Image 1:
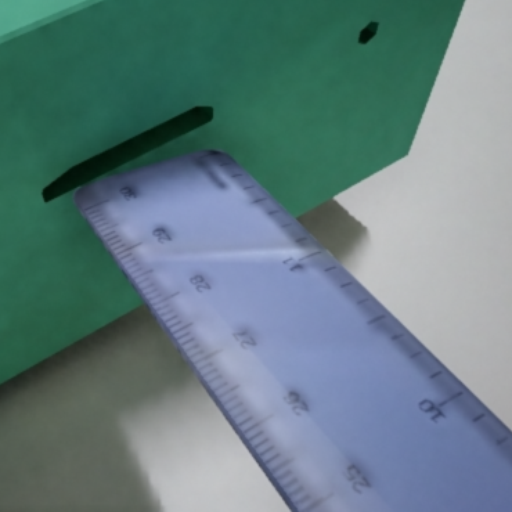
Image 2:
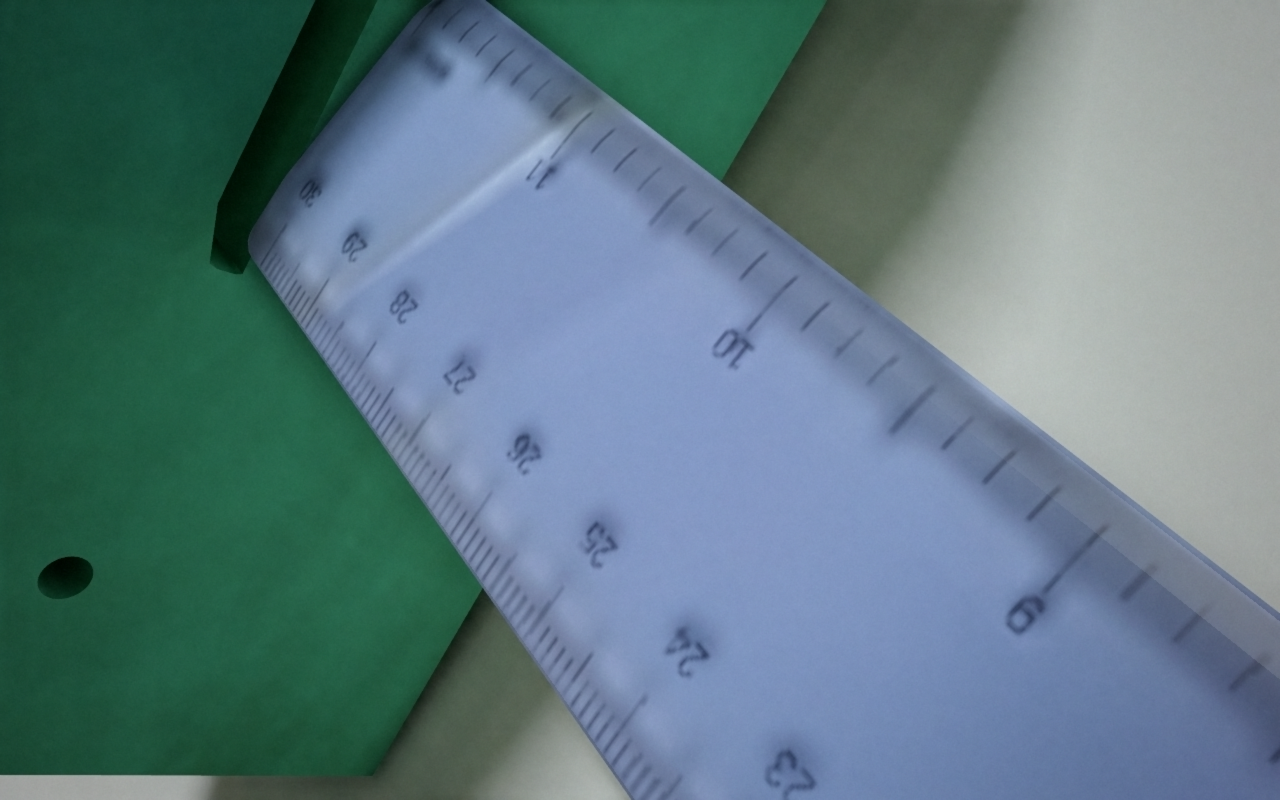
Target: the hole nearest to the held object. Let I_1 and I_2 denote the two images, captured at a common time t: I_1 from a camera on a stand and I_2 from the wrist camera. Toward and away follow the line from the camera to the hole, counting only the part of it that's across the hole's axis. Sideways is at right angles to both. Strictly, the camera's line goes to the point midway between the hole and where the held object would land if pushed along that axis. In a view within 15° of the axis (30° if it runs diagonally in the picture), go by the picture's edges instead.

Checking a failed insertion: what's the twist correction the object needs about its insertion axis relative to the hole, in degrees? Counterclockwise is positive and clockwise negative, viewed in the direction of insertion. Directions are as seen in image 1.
12°

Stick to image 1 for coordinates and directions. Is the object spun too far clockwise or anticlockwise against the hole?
clockwise

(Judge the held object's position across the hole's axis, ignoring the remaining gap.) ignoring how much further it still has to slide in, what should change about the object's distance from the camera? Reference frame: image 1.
make it closer

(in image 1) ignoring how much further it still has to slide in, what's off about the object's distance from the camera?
it's too far
